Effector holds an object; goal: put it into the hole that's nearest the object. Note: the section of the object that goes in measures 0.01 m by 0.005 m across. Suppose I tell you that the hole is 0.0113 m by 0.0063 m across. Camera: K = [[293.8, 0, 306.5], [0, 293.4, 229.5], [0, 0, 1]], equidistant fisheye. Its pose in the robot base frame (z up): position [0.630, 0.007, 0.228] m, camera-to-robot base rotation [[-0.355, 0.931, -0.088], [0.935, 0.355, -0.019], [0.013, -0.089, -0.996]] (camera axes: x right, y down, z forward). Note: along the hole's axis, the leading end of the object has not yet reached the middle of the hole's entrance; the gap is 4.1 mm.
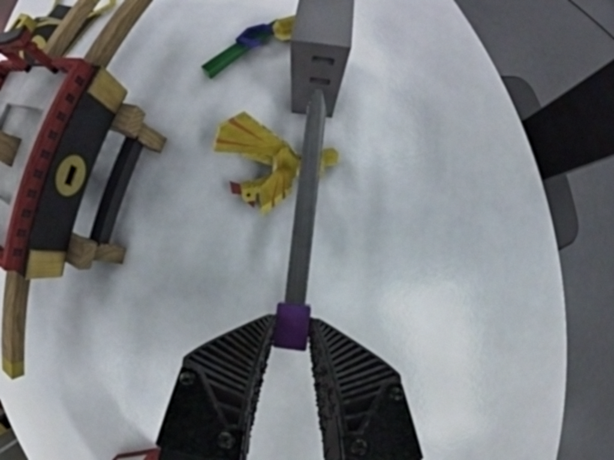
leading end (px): (319, 90)
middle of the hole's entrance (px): (319, 81)
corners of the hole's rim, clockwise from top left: (310, 76), (330, 79), (329, 85), (309, 82)
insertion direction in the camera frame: [0.12, -0.99, 0.09]
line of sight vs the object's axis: 55°
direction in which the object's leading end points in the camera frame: [0.11, -0.98, 0.13]
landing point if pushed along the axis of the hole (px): (319, 85)

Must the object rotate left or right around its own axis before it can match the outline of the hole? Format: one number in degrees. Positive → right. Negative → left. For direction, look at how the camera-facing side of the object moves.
5

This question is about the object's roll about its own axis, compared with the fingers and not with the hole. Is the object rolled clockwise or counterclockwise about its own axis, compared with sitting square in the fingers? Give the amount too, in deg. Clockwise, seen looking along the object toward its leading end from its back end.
7° counterclockwise

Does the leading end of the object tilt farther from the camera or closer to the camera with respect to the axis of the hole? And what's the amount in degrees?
3° farther

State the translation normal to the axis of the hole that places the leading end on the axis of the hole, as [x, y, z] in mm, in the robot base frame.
[0.1, -0.2, 3.9]

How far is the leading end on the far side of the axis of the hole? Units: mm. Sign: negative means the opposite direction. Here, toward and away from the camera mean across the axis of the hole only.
4

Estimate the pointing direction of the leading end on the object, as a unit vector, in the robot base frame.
[-0.97, -0.25, -0.04]
